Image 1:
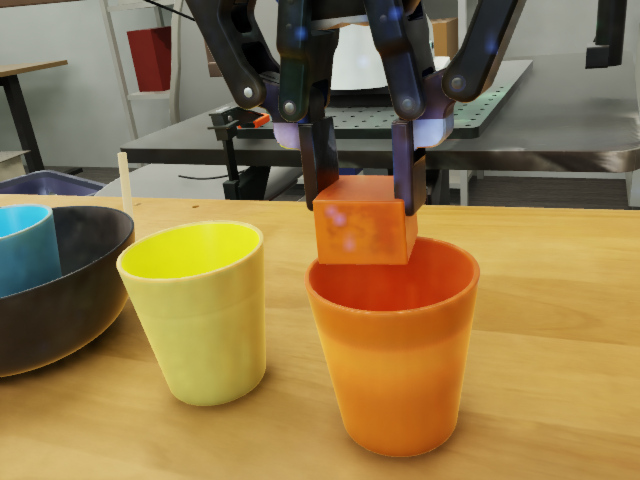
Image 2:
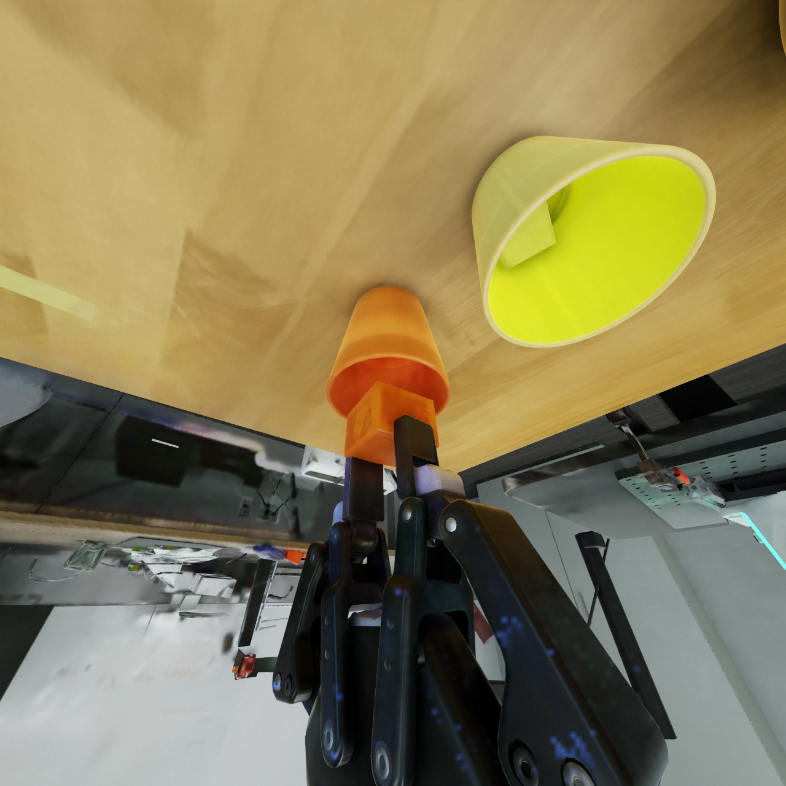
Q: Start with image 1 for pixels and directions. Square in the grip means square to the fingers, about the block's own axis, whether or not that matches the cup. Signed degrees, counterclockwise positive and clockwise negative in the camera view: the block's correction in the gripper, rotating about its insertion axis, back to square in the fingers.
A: -10°

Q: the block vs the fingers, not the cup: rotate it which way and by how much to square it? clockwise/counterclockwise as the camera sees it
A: clockwise, 10°

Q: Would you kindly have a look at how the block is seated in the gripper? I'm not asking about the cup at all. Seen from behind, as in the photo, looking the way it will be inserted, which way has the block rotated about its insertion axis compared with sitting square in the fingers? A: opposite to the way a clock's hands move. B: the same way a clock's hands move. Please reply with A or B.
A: A

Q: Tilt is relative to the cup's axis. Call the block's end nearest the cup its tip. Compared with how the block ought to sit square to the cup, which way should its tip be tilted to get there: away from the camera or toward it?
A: Away from the camera

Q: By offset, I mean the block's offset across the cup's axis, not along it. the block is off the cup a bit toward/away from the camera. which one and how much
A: toward, 3 mm

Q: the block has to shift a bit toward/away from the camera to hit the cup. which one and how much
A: away, 3 mm

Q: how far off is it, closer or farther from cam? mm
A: closer, 3 mm

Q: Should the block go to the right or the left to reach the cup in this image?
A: The right

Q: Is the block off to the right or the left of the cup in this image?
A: The left

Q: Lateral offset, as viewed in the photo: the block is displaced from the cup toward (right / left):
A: Left
